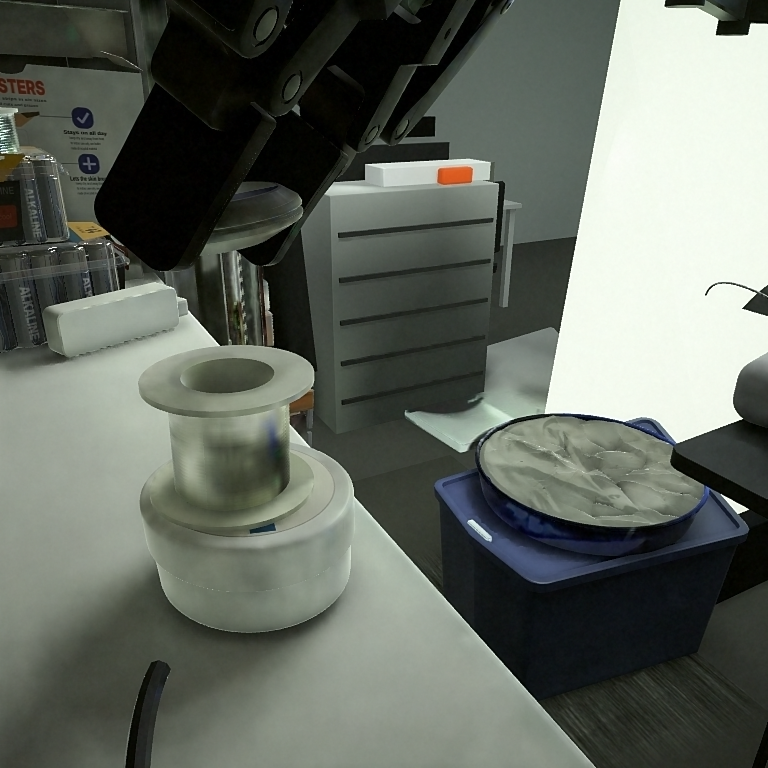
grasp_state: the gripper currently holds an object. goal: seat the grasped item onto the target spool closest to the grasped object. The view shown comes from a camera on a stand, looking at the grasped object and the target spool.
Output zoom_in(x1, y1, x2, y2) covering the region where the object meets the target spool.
zoom_in(30, 100, 380, 450)
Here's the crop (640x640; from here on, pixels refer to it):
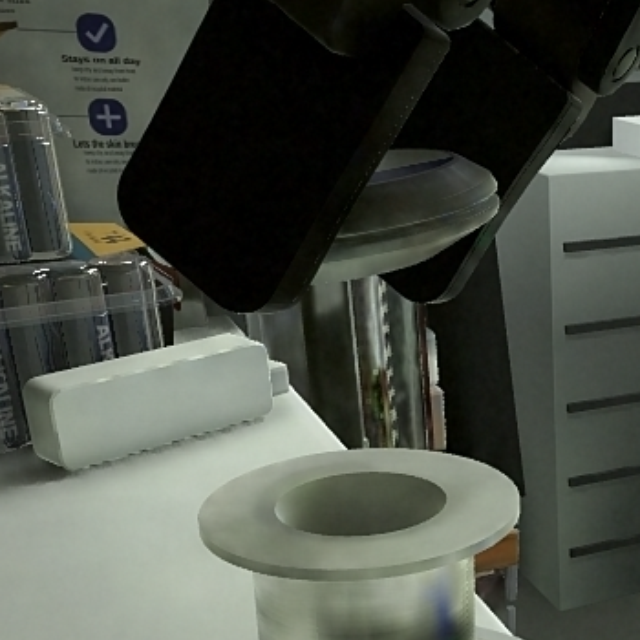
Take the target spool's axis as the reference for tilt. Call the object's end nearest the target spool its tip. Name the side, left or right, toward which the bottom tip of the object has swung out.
right
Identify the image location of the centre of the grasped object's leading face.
(336, 260)
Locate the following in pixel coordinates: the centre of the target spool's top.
(361, 501)
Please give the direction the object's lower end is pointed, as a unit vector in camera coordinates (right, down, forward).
[0.09, 0.91, 0.41]
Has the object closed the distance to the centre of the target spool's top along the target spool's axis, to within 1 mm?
No
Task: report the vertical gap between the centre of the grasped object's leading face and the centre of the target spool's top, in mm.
33.8 mm
